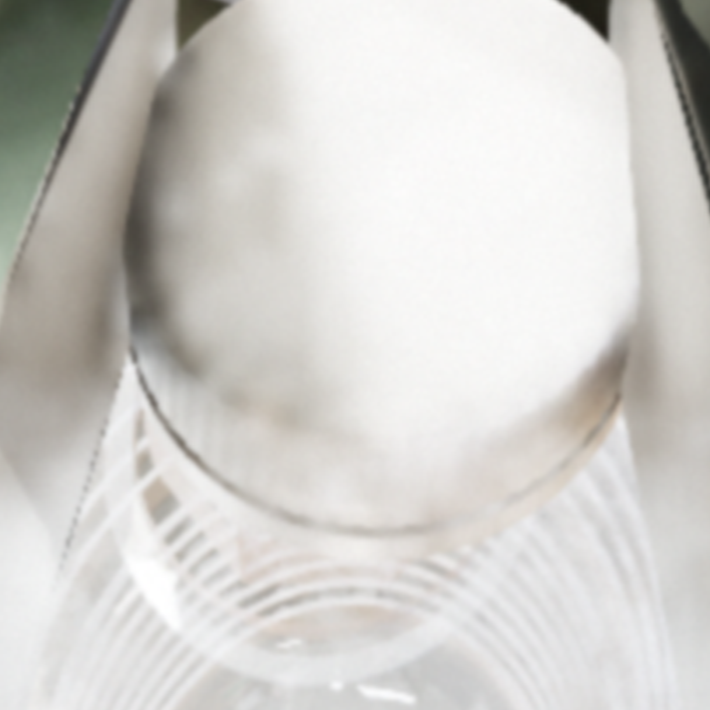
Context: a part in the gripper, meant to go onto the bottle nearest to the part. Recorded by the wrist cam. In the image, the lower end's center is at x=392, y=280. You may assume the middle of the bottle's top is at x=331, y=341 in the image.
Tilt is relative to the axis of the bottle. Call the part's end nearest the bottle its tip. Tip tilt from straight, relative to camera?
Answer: 4.9° toward the camera.

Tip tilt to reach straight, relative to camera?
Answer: 4.9° away from the camera.

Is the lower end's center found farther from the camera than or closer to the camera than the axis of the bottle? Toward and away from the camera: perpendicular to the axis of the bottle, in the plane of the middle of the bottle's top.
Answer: closer

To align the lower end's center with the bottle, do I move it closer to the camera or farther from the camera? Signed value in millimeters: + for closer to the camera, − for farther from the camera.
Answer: -2

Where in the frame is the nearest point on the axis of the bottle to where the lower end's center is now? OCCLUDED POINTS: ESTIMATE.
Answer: x=329, y=244

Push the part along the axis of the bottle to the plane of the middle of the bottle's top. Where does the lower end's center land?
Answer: x=387, y=375
